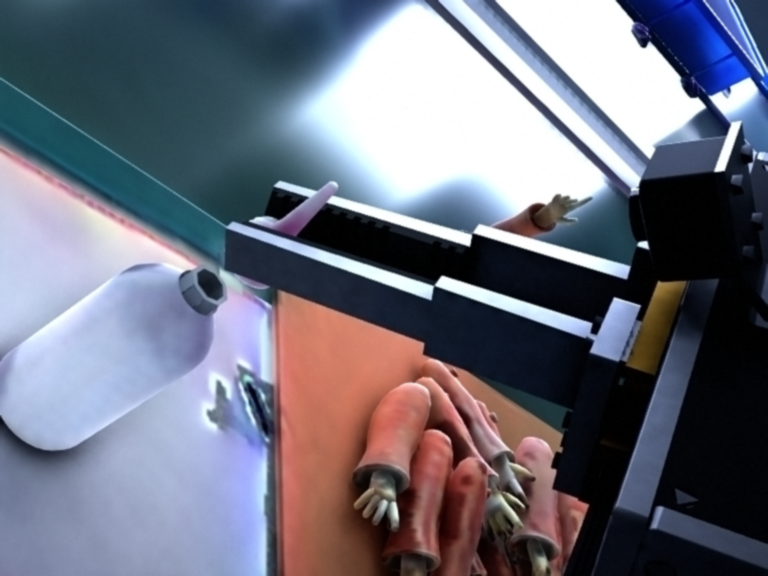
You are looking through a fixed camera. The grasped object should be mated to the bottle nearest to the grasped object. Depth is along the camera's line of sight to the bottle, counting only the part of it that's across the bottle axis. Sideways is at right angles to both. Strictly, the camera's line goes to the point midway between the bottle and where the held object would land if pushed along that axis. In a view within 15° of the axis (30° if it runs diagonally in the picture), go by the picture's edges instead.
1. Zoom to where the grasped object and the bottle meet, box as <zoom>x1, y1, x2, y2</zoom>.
<zoom>180, 150, 400, 370</zoom>
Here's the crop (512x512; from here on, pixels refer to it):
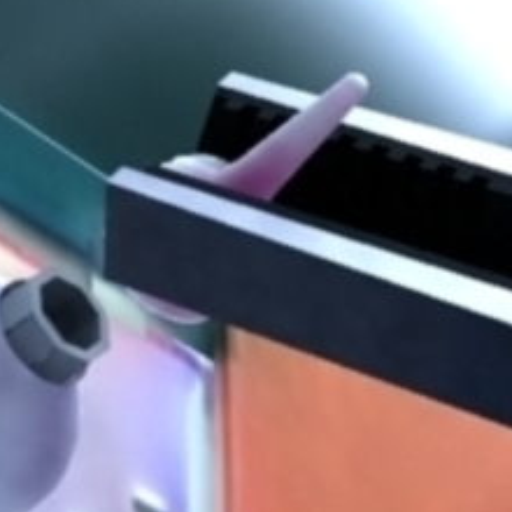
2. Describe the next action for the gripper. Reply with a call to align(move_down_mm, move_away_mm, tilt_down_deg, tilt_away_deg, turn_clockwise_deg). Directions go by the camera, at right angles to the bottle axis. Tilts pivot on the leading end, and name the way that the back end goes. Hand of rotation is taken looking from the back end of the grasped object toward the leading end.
align(-1.4, -1.2, 7, 2, 0)
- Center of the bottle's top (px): (70, 313)
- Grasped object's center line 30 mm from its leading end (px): (328, 109)
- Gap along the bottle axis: 13.2 mm
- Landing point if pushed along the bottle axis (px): (82, 320)
